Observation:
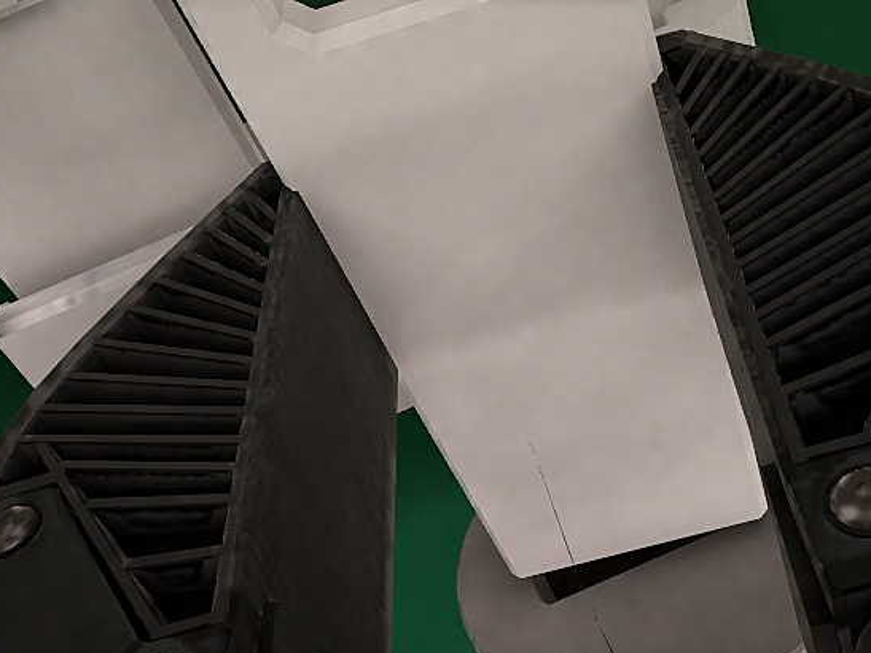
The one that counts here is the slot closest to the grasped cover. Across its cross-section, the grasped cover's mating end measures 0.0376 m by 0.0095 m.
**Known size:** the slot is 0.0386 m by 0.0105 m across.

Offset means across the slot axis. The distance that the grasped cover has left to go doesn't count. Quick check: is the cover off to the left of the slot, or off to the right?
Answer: It's off to the left.
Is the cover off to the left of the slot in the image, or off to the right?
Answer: It's off to the left.
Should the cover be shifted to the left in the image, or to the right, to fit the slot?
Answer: It should be shifted to the right.
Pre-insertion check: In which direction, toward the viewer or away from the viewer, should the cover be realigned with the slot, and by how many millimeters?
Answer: Away from the viewer, 0.8 mm
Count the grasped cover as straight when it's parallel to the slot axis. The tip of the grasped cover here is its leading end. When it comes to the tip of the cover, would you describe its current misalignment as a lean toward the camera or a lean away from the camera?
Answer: Away
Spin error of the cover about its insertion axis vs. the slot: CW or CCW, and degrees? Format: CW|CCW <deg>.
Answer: CW 12.2
